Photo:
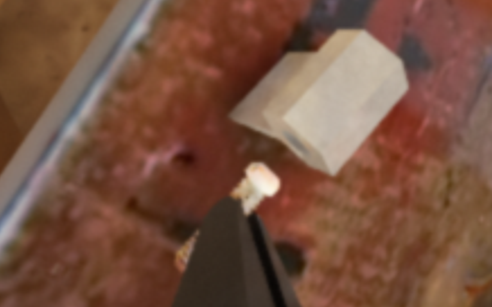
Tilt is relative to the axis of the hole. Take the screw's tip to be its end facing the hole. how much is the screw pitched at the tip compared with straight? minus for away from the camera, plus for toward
+16°

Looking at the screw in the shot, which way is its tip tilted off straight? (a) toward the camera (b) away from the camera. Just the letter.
a

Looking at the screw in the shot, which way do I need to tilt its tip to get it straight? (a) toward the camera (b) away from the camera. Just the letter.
b
